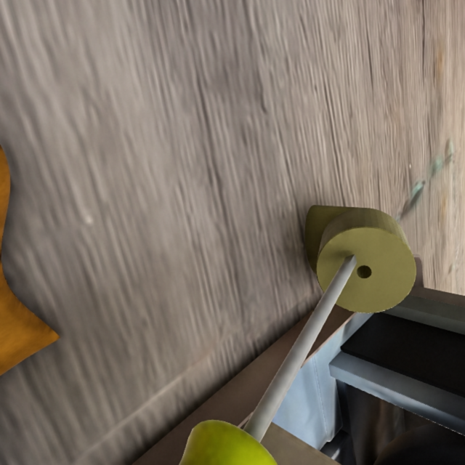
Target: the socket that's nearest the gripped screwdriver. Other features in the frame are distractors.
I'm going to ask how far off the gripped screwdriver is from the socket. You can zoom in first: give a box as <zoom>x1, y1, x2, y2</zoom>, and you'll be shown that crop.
<zoom>300, 200, 400, 300</zoom>
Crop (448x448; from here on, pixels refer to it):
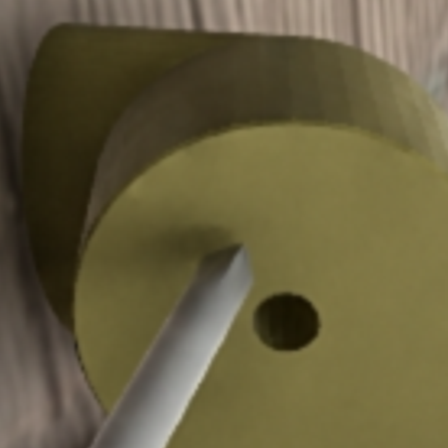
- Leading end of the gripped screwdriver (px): (240, 248)
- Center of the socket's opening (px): (286, 322)
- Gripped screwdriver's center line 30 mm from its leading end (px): (143, 421)
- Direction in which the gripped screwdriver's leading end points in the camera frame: [0.51, -0.43, 0.74]
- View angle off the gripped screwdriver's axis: 33°
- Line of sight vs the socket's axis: 24°
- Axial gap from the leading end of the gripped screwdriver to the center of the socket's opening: 1.2 mm
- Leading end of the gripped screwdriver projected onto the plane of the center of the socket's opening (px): (240, 243)

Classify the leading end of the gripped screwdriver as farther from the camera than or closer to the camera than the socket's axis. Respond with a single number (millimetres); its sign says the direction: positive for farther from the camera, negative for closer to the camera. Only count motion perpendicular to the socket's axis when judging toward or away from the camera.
-8.3

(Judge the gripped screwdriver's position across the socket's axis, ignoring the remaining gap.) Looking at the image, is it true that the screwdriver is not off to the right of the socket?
Yes

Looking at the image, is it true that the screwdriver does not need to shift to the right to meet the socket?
No

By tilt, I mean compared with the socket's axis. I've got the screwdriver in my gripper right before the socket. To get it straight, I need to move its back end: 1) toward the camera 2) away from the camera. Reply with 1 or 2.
1

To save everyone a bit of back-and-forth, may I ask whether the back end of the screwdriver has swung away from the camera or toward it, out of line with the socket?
Away
